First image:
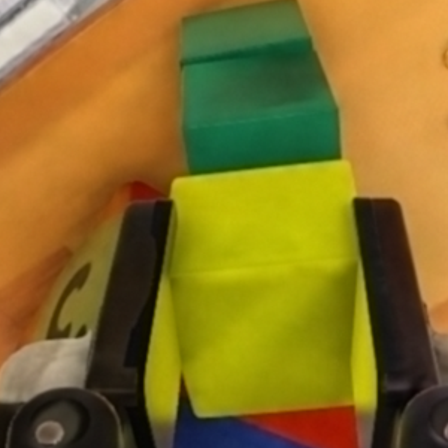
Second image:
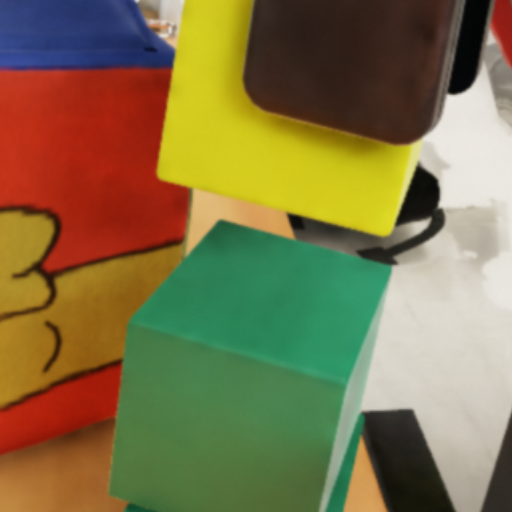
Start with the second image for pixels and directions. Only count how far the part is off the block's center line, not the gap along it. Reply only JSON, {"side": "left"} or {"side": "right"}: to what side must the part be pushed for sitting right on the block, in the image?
{"side": "left"}
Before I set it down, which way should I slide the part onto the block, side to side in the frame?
Left
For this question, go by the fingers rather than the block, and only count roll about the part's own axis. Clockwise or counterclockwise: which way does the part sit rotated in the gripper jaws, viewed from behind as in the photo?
Counterclockwise
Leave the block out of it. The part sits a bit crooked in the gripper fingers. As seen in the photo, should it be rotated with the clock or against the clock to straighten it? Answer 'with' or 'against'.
with
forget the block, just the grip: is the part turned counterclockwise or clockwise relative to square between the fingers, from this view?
counterclockwise
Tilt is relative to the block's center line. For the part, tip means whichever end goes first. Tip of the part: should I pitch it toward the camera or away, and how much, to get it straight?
Away, 5°
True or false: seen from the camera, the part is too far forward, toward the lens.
False
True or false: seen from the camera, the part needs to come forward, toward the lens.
True
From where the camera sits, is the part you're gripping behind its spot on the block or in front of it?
Behind
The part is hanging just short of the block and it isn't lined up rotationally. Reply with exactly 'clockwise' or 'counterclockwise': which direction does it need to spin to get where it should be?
clockwise
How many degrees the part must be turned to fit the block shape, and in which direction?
2° clockwise
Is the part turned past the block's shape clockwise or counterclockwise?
counterclockwise
